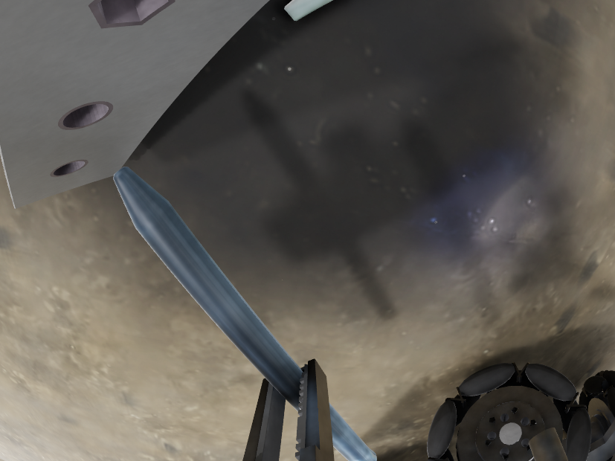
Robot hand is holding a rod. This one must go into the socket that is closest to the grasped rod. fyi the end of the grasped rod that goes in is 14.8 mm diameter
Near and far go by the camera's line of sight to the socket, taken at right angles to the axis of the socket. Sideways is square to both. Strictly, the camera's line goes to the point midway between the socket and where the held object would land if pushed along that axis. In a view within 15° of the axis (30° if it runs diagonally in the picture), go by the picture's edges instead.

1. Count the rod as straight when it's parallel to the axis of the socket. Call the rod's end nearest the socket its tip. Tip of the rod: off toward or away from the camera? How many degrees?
Toward, 11.1°

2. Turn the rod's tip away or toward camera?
away

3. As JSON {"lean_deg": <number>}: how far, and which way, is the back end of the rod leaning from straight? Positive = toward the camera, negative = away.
{"lean_deg": -11.1}

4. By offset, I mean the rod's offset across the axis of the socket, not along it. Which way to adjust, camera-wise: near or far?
Near.

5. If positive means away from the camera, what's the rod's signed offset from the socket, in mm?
+4.0 mm

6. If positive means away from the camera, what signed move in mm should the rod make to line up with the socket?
-4.0 mm

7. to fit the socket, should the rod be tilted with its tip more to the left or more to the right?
right

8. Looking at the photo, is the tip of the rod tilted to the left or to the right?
To the left.

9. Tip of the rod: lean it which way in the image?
Right

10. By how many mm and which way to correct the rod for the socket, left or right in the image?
5.4 mm left
